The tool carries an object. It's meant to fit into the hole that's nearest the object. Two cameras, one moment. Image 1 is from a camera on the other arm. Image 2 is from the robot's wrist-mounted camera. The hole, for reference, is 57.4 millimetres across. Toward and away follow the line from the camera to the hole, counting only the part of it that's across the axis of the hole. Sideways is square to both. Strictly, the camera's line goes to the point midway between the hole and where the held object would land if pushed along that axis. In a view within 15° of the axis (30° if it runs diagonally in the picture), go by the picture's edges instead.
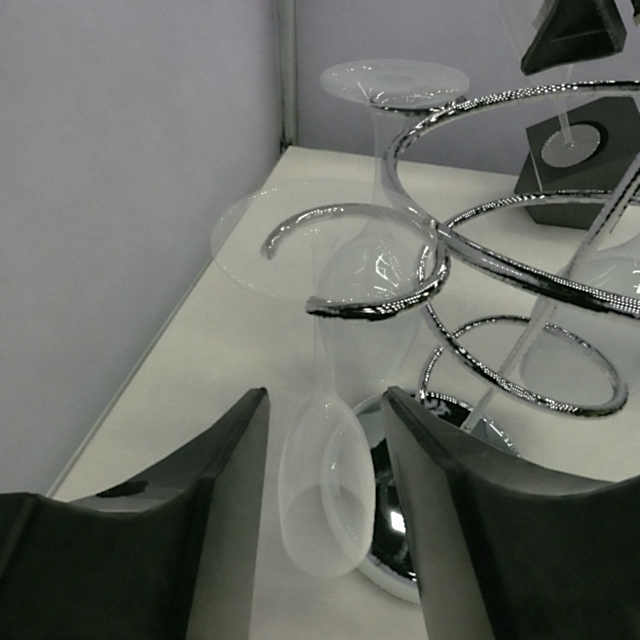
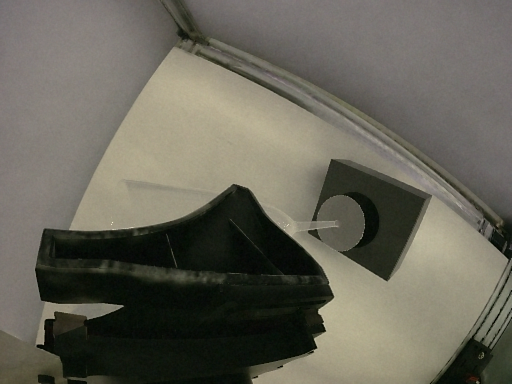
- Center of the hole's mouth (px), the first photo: (578, 142)
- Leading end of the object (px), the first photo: (569, 146)
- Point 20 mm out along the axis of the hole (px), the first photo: (577, 130)
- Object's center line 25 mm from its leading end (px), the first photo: (566, 130)
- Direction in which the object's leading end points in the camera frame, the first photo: [0.60, 0.38, 0.71]
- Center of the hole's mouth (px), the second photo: (353, 220)
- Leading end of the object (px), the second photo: (339, 223)
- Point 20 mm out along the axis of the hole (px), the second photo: (344, 223)
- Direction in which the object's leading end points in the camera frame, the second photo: [0.74, 0.05, 0.67]
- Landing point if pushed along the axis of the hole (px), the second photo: (343, 222)
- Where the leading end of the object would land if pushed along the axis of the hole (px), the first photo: (570, 150)
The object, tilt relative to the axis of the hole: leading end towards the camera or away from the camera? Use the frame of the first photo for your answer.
Towards
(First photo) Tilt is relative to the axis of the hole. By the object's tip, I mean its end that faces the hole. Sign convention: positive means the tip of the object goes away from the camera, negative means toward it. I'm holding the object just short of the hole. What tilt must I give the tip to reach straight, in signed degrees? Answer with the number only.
5
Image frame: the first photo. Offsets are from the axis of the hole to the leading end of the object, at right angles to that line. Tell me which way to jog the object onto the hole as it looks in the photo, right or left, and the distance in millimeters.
Right, 8 millimeters
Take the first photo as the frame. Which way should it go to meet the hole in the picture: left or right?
Right
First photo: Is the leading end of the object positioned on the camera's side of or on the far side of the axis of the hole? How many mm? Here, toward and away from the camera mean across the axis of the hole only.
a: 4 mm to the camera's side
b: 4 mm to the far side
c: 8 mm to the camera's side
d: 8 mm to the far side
c
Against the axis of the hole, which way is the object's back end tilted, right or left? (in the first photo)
Left
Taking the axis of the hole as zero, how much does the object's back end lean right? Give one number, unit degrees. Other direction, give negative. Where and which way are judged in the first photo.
-5
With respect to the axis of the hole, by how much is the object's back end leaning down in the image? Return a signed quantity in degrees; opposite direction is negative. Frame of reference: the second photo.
-7
